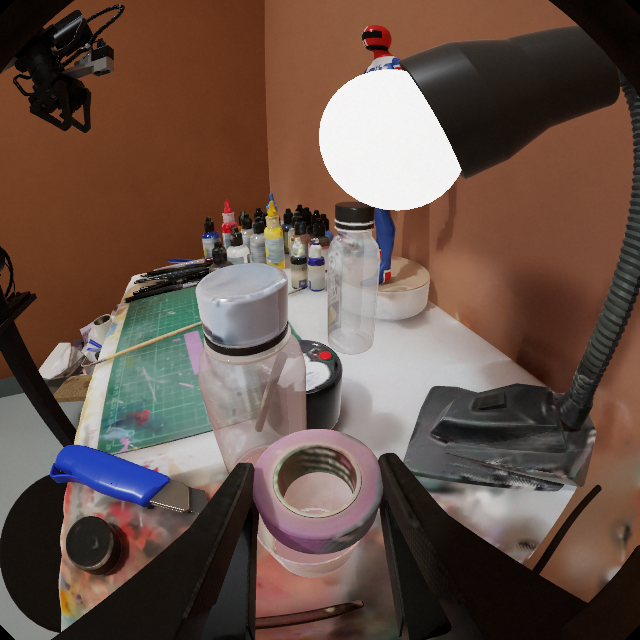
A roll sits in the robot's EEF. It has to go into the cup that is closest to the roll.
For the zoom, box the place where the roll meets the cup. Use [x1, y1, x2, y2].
[220, 410, 450, 640]
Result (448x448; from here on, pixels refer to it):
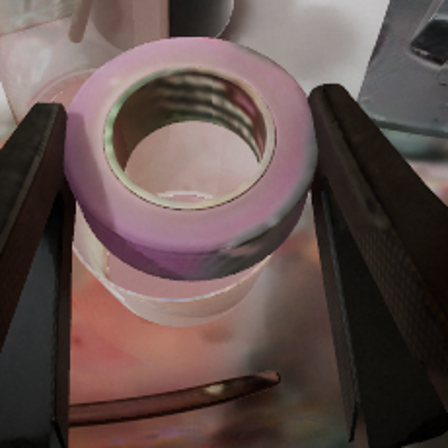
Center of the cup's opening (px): [173, 195]
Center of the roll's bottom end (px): [192, 176]
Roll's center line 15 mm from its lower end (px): [189, 139]
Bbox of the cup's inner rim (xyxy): [63, 105, 285, 297]
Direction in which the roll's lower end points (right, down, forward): [0.02, 0.86, 0.50]
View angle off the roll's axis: 26°
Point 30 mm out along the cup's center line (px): [167, 139]
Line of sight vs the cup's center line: 23°
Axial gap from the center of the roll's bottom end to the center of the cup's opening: 32.4 mm
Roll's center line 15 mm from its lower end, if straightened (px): [190, 140]
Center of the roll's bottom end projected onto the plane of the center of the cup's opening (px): [195, 231]
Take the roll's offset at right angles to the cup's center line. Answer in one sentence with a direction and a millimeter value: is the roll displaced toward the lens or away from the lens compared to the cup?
It is displaced 10.0 mm toward the lens.
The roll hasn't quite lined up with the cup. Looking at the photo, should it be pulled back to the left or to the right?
It should be pulled back to the left.
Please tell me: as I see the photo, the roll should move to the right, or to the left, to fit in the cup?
To the left
